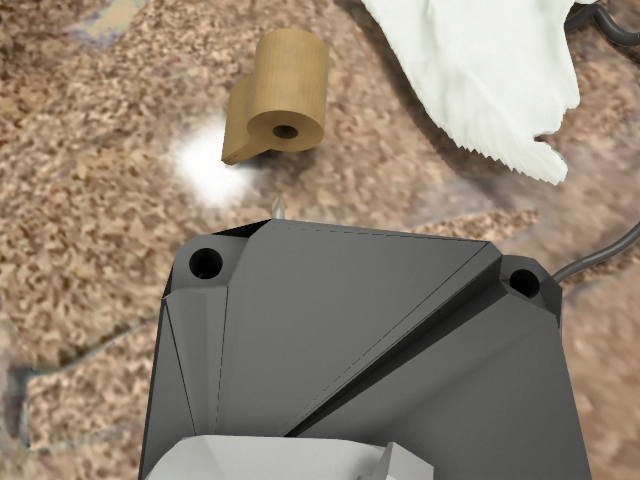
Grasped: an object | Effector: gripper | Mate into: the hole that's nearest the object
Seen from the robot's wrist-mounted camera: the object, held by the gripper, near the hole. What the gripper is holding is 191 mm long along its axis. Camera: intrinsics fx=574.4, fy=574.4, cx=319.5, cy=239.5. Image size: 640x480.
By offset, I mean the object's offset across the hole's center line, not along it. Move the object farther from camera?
No
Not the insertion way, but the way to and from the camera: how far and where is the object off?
7.2 mm too far from the camera
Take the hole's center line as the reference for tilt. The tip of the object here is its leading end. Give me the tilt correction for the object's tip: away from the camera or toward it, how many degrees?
Toward the camera, 17.2°
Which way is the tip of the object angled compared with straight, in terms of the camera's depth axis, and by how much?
Away from the camera, 17.2°
